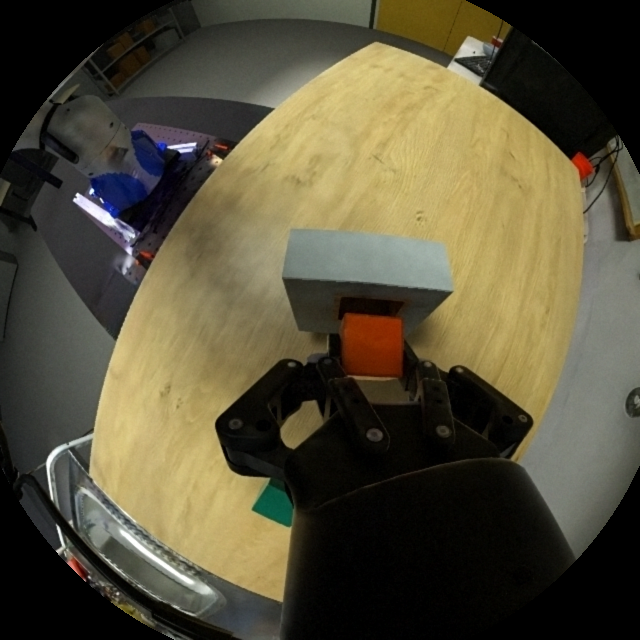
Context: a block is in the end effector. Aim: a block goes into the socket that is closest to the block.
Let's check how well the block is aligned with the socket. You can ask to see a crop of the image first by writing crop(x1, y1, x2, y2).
crop(270, 250, 410, 390)
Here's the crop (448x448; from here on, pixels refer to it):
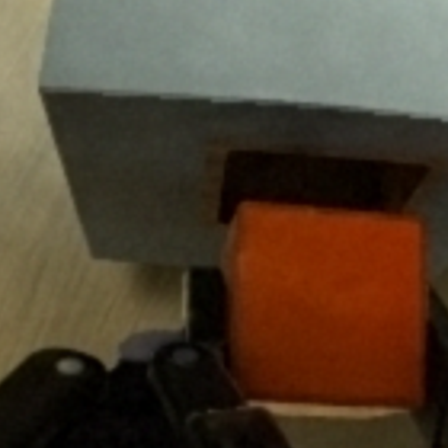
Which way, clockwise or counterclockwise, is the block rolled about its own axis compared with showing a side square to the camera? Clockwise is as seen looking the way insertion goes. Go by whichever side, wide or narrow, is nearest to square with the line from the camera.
Clockwise
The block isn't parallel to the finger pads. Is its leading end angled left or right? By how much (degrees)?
Right, 1°
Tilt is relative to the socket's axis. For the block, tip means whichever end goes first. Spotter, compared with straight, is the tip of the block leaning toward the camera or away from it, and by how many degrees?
Toward the camera, 4°
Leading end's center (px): [315, 232]
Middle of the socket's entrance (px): [315, 197]
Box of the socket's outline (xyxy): [215, 149, 434, 235]
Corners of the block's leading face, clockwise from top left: [239, 196], [428, 214], [375, 260], [220, 247]
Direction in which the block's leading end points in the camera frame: [0.09, -0.96, 0.28]
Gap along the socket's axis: 8.3 mm
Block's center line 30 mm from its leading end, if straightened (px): [313, 366]
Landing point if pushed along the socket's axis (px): [316, 197]
